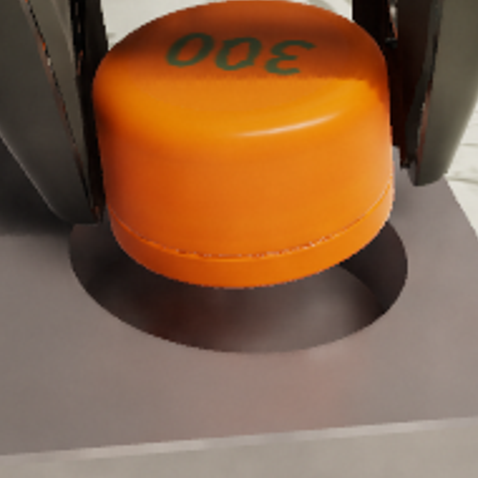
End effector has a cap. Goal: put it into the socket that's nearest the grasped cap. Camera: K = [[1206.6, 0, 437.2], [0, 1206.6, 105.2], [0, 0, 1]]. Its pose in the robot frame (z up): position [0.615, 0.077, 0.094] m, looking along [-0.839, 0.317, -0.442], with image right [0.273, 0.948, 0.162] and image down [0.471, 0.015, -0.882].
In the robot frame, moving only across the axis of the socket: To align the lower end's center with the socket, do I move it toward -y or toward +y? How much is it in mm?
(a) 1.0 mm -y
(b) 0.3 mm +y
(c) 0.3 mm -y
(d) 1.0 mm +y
a
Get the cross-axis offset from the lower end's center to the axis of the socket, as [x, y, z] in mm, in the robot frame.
[1.7, -1.0, 0.0]
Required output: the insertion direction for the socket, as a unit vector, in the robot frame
[0.00, 0.00, -1.00]
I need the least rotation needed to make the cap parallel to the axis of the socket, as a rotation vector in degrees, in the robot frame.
[-10, -2, 0]
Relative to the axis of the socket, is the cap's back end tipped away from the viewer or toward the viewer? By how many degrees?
4° toward
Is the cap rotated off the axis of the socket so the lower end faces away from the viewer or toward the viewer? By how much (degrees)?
4° away
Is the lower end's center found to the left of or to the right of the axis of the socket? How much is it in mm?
0.6 mm right
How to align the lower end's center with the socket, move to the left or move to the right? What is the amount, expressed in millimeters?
0.6 mm left
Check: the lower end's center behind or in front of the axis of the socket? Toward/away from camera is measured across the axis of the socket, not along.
behind
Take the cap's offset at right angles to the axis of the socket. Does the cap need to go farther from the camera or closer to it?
Closer to the camera, by 1.9 mm.
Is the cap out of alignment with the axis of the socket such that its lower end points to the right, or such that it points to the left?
right
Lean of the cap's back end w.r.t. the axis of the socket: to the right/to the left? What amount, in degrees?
10° left
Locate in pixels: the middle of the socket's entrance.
(243, 246)
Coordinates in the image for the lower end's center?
(253, 198)
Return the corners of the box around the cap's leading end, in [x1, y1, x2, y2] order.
[110, 124, 393, 289]
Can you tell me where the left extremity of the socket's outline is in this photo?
(71, 230)
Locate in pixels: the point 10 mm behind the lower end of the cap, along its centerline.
(246, 120)
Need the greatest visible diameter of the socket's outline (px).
340
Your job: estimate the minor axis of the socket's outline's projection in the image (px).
190
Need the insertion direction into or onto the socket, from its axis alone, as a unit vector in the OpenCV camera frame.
[-0.16, 0.88, 0.44]
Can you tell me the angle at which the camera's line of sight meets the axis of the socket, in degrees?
56
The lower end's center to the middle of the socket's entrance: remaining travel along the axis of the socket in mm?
5.0 mm
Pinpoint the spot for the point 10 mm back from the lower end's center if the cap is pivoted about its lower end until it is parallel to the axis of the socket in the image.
(262, 117)
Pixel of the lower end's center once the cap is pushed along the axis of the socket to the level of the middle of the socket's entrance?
(249, 237)
